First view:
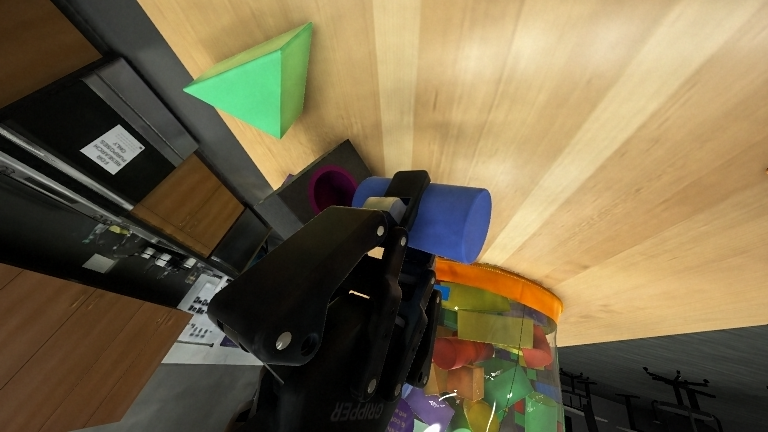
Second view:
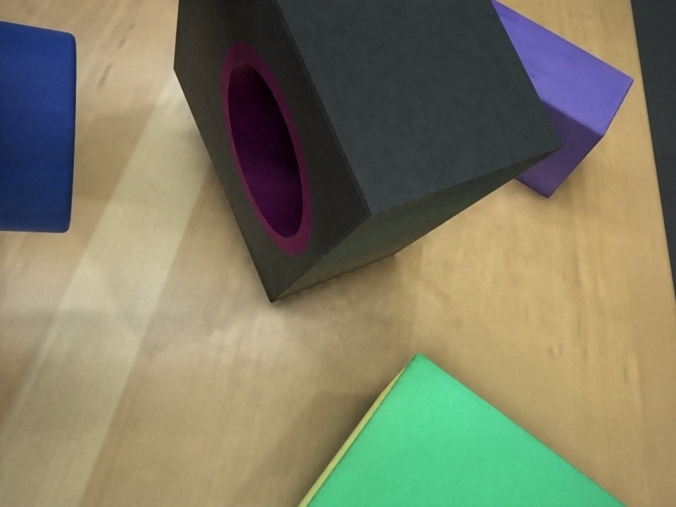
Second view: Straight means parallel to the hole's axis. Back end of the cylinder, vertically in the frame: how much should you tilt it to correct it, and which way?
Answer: 20.8°, down
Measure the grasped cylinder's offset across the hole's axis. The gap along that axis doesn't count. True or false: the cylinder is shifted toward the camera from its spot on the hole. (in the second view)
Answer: True
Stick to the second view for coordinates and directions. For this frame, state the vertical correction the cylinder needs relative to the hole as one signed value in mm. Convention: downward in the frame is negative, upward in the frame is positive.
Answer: -14.1 mm
